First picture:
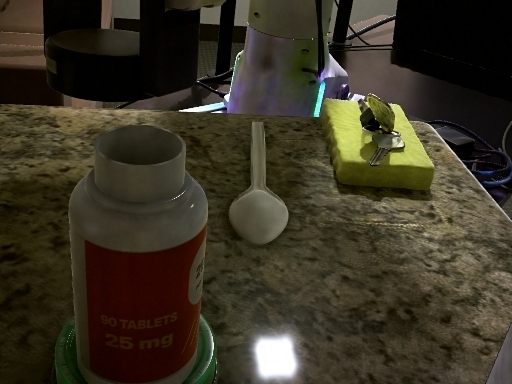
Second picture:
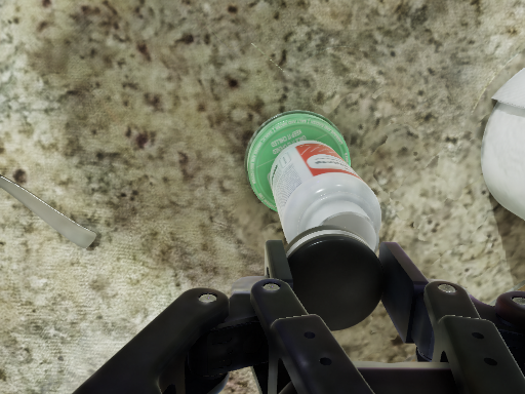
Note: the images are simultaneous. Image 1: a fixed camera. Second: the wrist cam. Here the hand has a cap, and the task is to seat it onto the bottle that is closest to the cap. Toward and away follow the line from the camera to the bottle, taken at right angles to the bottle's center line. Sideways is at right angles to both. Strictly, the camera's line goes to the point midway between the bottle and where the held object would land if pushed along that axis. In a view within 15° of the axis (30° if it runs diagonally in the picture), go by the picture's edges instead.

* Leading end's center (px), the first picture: [109, 83]
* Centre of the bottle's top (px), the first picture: [140, 144]
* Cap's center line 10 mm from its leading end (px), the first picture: [109, 54]
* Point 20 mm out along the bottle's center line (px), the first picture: [141, 90]
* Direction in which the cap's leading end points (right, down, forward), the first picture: [-0.10, 0.89, 0.44]
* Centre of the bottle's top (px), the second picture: [344, 243]
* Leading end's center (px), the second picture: [326, 270]
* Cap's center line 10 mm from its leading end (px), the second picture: [331, 281]
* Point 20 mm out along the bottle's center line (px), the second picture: [357, 266]
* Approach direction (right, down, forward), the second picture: [-0.08, -0.35, 0.93]
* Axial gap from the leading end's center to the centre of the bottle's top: 19.3 mm
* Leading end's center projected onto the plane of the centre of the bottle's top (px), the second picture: [317, 248]
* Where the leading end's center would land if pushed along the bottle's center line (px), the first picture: [109, 134]

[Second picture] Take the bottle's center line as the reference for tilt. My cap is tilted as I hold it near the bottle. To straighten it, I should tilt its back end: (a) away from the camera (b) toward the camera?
a

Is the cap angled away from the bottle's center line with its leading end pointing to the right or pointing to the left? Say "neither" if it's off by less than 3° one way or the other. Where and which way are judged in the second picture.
neither

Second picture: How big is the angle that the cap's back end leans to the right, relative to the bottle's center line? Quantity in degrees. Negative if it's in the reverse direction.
-1

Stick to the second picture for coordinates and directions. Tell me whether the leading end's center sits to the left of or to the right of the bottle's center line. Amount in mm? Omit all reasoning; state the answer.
Left, 12.0 mm

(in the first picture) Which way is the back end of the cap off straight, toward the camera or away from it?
Away from the camera, by 5°.
